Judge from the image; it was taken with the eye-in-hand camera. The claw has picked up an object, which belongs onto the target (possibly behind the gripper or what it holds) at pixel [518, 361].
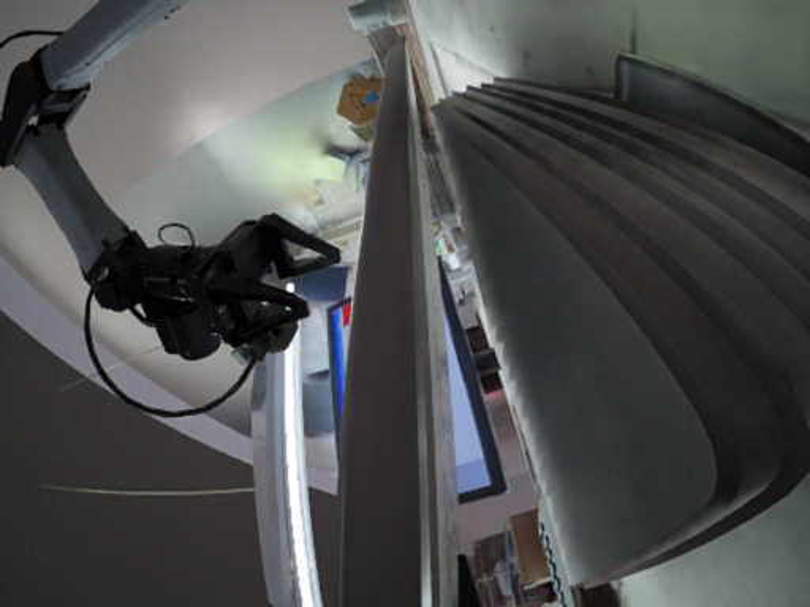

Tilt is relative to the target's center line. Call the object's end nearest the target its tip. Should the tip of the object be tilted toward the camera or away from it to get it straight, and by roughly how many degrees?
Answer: Toward the camera, 4°
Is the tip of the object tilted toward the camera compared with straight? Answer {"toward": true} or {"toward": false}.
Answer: {"toward": false}
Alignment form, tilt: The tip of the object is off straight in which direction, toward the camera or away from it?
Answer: The tip is off straight by 4° away from the camera.
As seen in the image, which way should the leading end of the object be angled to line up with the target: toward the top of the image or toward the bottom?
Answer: top
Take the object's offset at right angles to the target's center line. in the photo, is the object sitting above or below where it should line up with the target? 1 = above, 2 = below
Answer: 1
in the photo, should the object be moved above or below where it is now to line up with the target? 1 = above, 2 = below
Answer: 2
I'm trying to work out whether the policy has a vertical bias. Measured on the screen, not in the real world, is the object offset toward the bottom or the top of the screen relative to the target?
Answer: Top
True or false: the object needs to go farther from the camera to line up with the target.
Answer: True
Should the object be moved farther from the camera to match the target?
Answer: Yes
